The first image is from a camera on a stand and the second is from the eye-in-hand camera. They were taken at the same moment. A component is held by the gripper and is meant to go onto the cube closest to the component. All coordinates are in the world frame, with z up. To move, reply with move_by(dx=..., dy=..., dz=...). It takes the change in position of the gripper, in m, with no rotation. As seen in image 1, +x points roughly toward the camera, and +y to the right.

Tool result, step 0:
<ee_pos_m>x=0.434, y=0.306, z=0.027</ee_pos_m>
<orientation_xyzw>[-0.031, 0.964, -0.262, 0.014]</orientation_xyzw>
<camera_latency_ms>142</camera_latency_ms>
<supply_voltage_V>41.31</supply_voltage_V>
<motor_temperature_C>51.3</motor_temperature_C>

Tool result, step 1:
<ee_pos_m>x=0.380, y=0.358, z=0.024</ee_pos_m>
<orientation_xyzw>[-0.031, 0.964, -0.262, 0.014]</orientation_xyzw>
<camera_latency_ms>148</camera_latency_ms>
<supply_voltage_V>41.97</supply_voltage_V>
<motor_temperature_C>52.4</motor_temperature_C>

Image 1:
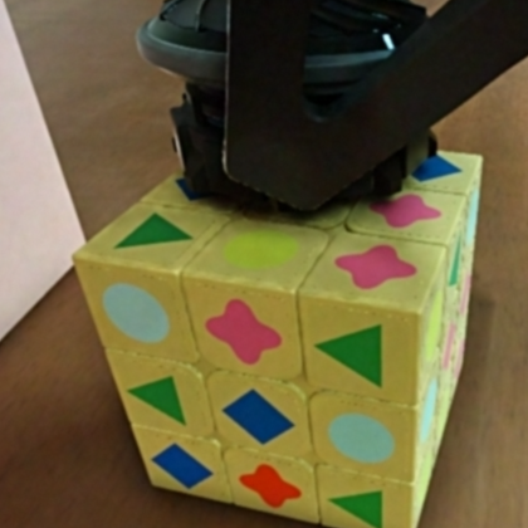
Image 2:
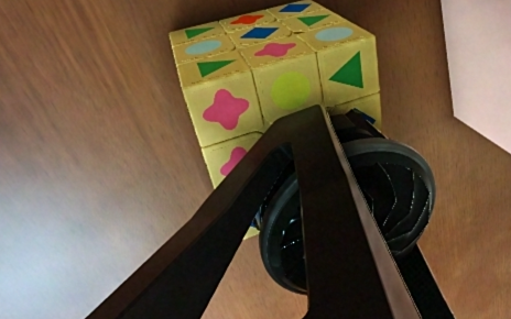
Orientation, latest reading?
[-0.031, 0.964, -0.262, 0.014]

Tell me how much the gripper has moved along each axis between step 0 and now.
x=-0.054, y=0.052, z=-0.003

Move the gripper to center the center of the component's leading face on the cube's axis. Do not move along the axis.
move_by(dx=0.015, dy=0.000, dz=0.000)
